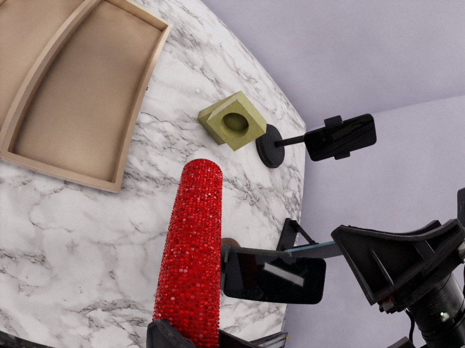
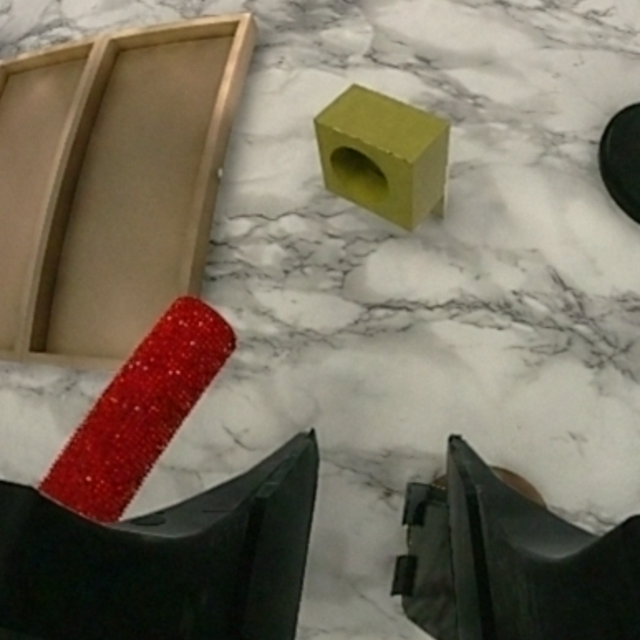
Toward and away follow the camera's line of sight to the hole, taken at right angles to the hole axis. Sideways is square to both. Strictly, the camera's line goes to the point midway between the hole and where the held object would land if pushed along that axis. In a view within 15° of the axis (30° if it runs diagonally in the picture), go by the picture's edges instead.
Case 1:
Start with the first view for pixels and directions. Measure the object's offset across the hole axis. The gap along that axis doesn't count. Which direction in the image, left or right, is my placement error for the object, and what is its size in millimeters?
Left, 14 mm

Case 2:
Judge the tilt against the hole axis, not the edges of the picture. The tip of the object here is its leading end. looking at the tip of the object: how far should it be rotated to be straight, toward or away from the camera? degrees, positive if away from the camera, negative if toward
-4°

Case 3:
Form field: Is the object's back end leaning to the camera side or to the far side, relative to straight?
The back end leans 4° to the camera side.

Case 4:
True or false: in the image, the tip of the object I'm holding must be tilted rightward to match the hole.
True

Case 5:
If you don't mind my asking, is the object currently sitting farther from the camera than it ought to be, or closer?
closer
